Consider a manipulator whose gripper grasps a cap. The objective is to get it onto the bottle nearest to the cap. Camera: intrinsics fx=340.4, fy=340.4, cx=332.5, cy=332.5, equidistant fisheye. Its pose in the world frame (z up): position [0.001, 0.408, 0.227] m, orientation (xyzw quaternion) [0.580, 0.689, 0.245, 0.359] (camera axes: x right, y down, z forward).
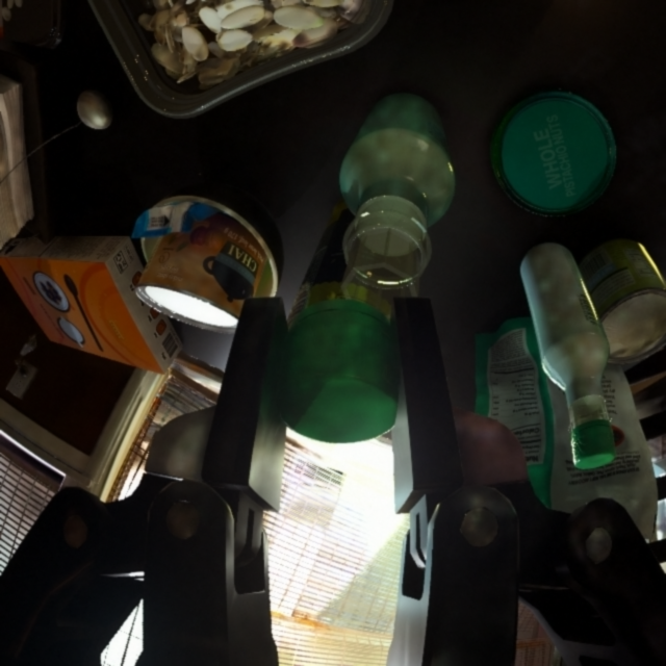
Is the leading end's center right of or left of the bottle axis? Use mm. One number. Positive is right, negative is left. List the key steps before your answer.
Leading end at (341, 341), bottle at (379, 293)
Gap along the axis ≈ 17.3 mm
Pushed straight on, it lands at (354, 290)
Its miss has a component of 25.2 px left
Scale that way ≈ 3.88 px/mm
Offset = 25.2 / 3.88 = 6.5 mm
So: -6.5

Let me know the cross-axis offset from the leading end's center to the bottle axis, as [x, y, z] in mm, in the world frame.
[-0.7, 6.5, 0.0]

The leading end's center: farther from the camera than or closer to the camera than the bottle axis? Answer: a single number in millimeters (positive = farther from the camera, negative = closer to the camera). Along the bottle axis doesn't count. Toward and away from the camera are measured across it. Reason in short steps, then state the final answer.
Leading end at (341, 341), bottle at (379, 293)
Gap along the axis ≈ 17.3 mm
Pushed straight on, it lands at (354, 290)
Its miss has a component of 2.2 px farther from the camera
Scale that way ≈ 2.81 px/mm
Offset = 2.2 / 2.81 = 0.8 mm
So: +0.8

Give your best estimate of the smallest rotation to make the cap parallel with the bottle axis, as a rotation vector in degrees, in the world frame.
[9, 8, 0]

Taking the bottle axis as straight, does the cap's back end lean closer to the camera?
Yes

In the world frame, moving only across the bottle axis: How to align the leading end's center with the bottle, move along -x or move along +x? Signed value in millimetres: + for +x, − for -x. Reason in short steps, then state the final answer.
Move right ≈ 6.5 mm, along [0.01, 1.00, 0.00]
Move farther from the camera ≈ -0.8 mm, along [1.00, -0.01, 0.00]
x: 6.5 × 0.01 + -0.8 × 1.0 = -0.7 mm
So: -0.7

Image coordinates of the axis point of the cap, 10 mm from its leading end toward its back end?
(340, 375)

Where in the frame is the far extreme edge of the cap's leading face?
(336, 376)

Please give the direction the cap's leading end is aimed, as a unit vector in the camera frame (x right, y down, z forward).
[0.05, -0.68, 0.73]
